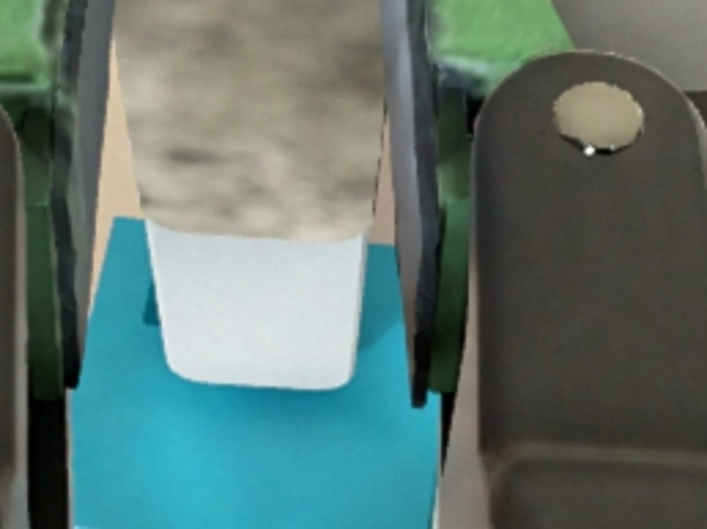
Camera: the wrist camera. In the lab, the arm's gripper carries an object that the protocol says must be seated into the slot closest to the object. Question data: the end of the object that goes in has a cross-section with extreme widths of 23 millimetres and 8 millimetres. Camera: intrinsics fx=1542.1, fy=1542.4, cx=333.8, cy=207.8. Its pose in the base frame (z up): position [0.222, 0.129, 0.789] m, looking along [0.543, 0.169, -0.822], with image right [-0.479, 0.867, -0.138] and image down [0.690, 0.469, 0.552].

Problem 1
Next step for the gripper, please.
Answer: Swing the object's rear end 3° left, pivoting on its leading end. Roll it 5° clockwise, as seen from its rear end. Move the object 2 mm left and 11 mm away from the camera. Then push it straight in.

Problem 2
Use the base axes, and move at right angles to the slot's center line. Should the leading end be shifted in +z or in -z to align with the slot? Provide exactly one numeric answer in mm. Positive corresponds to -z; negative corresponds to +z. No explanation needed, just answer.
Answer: 8

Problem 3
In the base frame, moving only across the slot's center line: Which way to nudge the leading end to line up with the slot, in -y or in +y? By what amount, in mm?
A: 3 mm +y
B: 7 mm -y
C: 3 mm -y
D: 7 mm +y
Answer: B

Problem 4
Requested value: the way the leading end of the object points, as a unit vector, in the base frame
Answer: [0.83, 0.35, -0.44]

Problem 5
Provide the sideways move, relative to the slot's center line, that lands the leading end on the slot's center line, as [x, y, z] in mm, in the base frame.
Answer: [-1.1, -6.7, -8.3]

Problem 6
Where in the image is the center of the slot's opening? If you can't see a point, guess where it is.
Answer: (236, 304)

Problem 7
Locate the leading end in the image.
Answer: (262, 358)

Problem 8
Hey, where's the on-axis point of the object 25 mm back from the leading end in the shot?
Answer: (261, 268)

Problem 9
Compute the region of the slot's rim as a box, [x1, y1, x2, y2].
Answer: [141, 264, 330, 344]

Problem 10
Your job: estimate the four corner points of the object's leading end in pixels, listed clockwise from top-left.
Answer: (187, 324), (343, 334), (340, 392), (180, 382)

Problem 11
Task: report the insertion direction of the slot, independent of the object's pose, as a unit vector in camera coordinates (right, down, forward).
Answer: [0.03, 0.50, 0.86]

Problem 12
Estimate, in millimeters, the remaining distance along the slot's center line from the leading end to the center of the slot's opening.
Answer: 4 mm

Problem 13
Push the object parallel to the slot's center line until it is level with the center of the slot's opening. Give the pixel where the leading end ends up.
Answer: (265, 372)

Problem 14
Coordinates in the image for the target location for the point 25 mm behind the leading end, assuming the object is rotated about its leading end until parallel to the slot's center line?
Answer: (246, 265)
